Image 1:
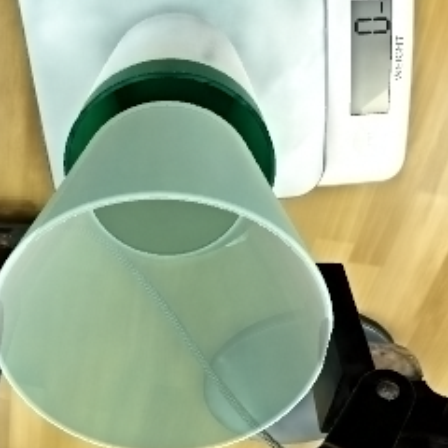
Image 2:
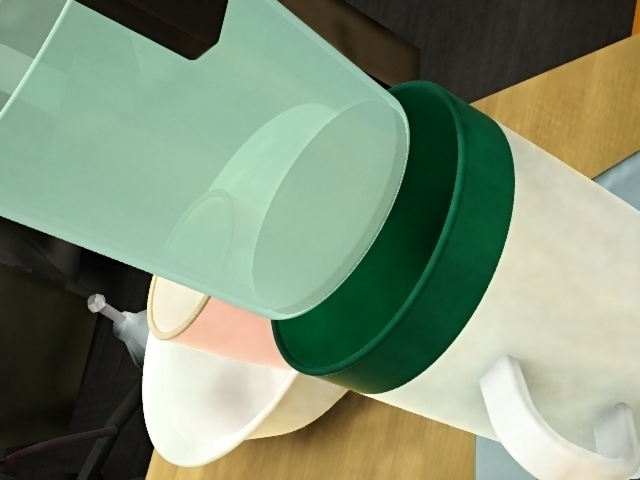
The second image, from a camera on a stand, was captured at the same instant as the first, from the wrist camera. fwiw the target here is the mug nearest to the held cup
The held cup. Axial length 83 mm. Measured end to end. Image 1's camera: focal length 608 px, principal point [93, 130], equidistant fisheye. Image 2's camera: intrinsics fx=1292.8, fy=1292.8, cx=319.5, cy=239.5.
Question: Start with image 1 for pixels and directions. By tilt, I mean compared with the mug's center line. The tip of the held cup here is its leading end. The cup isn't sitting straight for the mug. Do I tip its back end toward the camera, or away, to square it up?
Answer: Away
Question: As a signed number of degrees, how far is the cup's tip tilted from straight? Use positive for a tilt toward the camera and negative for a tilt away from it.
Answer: -4°
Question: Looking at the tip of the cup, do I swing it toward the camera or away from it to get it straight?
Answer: Toward
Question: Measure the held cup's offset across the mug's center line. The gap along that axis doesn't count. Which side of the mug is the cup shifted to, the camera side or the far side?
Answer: The camera side, 1.0 mm.
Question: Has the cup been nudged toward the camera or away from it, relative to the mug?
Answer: Toward it
